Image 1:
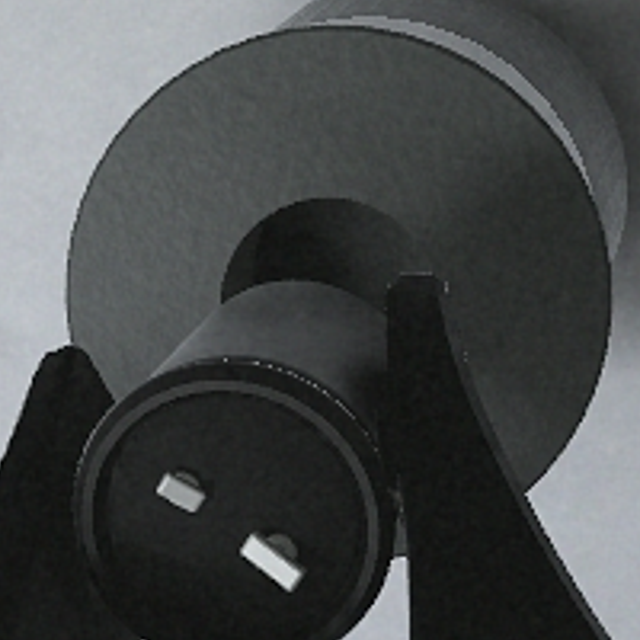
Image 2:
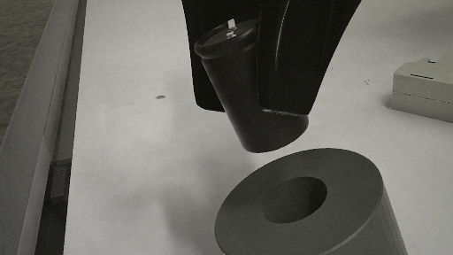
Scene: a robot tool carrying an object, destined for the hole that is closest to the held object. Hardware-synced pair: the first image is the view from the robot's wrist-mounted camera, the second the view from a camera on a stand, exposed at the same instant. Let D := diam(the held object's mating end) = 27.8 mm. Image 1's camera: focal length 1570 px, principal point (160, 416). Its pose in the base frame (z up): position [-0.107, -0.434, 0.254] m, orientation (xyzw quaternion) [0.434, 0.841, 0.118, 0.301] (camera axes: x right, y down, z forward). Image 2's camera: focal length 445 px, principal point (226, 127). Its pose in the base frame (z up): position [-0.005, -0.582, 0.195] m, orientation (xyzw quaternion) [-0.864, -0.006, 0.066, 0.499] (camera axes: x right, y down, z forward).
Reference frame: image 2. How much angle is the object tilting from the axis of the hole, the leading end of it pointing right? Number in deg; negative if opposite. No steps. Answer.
-0.2

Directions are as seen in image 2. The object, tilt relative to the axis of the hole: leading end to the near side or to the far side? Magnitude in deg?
far side, 0.3 degrees

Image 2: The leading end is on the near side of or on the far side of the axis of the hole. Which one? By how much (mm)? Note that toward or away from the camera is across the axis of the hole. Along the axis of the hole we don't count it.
far side, 2.1 mm

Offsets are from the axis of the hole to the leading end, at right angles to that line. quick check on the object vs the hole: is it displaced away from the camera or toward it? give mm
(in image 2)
away from the camera, 2.1 mm
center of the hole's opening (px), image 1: (328, 307)
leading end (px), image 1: (299, 398)
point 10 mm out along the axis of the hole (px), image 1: (318, 322)
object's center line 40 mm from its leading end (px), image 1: (236, 511)
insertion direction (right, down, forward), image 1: [0.22, -0.26, 0.94]
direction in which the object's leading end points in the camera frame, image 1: [0.23, -0.26, 0.94]
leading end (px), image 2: (275, 133)
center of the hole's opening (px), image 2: (293, 198)
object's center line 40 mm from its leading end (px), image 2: (235, 39)
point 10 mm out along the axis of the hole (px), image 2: (284, 179)
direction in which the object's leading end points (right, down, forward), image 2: [0.40, 0.82, 0.41]
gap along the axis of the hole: 29.6 mm
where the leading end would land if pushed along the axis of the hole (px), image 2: (301, 192)
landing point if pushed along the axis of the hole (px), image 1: (330, 341)
